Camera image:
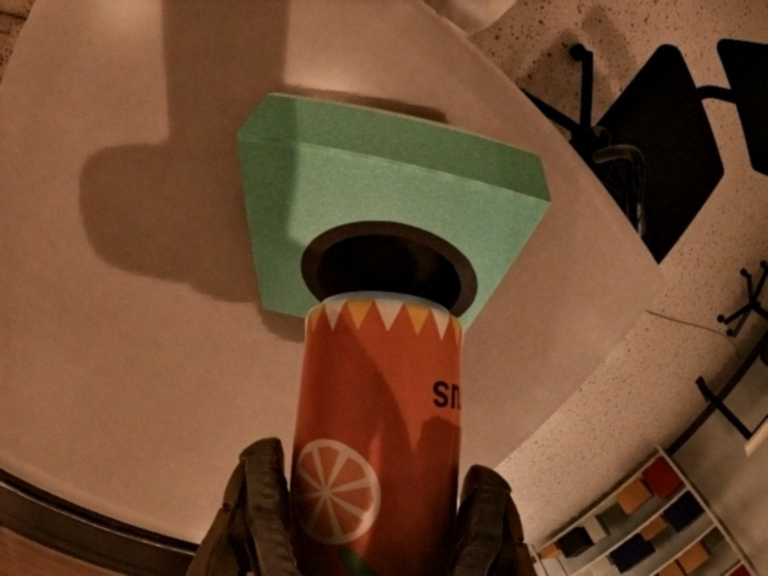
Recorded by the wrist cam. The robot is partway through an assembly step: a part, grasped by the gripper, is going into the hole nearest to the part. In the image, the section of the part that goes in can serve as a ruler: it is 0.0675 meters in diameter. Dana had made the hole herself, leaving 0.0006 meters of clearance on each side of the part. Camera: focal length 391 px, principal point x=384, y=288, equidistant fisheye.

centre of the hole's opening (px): x=387, y=285
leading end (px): x=384, y=311
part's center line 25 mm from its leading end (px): x=381, y=368
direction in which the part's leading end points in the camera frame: [0.06, -0.93, 0.35]
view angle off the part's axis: 73 degrees
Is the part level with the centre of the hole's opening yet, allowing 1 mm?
no
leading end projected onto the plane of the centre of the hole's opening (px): x=390, y=279
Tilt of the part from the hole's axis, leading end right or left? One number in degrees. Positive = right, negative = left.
-6
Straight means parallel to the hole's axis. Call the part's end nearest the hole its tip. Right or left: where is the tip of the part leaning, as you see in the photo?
left
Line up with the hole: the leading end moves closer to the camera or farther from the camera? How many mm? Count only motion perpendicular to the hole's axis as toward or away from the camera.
5.2 mm farther
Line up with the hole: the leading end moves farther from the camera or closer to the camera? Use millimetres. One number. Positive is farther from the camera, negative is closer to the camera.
5.2
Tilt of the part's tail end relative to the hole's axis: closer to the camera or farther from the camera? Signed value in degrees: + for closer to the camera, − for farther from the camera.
-15
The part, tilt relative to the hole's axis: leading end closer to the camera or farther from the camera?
closer
